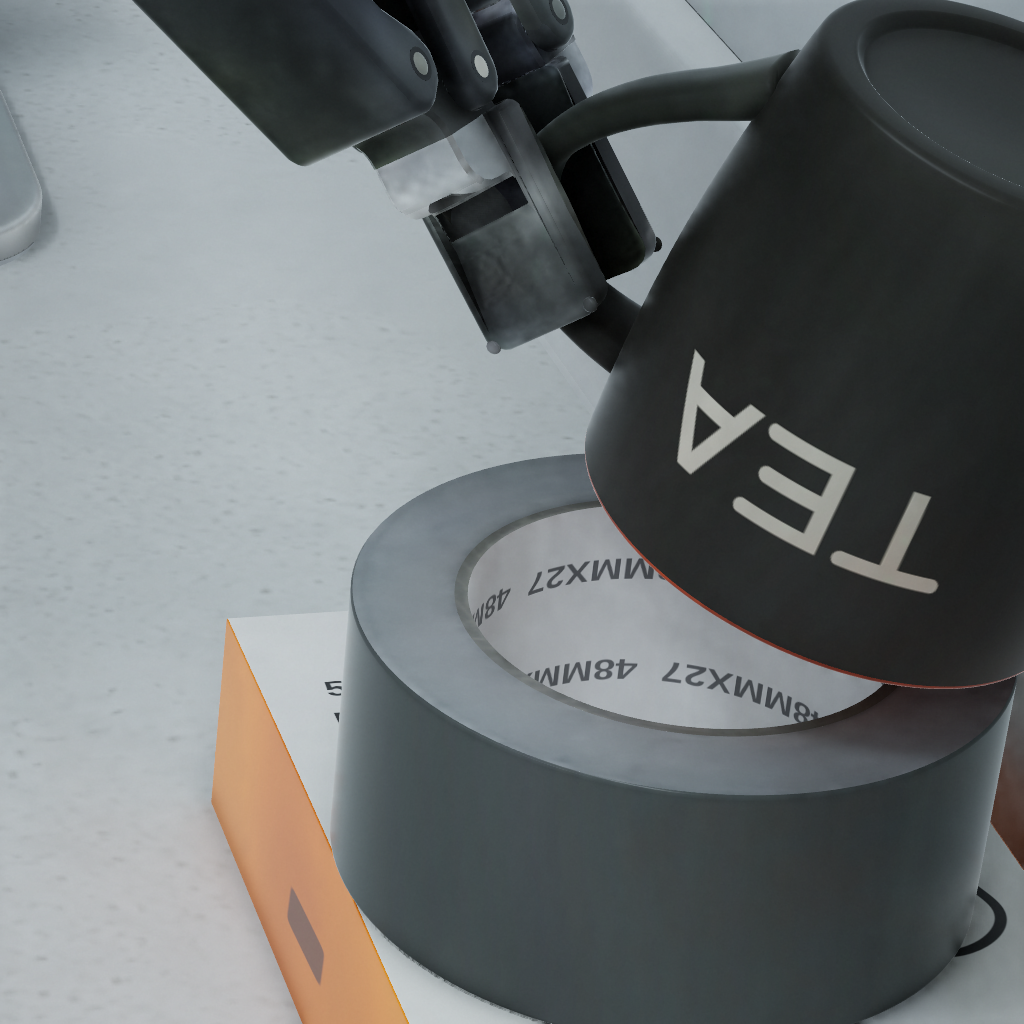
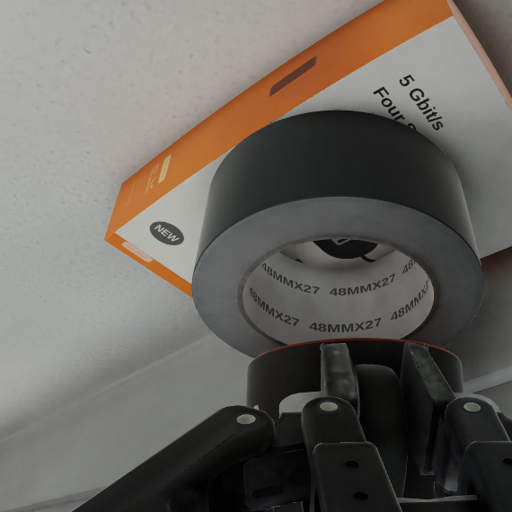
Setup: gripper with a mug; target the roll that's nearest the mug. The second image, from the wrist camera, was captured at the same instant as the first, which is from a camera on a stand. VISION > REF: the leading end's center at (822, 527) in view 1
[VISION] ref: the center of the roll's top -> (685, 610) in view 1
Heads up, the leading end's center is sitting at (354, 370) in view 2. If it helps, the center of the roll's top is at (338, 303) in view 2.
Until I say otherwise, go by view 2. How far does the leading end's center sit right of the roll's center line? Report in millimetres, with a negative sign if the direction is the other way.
6
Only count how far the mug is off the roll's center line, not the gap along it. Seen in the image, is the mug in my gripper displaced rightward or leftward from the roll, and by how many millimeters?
Rightward, 6 mm
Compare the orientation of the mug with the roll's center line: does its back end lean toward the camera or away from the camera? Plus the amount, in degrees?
away, 14 degrees
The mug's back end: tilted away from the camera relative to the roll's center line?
yes
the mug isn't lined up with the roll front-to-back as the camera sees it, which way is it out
back, away from the camera
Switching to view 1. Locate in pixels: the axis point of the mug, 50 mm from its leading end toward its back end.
(936, 289)
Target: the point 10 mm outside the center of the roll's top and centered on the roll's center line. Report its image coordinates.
(692, 560)
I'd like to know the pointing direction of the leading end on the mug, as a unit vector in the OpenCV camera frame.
[-0.34, 0.79, 0.52]
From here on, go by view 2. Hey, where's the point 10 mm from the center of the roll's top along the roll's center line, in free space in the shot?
(338, 324)
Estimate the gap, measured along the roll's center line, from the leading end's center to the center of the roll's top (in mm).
19 mm
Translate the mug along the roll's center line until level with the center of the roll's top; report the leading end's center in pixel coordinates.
(353, 331)
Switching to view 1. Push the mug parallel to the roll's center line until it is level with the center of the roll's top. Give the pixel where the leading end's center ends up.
(807, 622)
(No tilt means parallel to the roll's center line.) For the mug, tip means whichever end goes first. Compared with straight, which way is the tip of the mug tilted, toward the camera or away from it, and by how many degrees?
Away from the camera, 3°
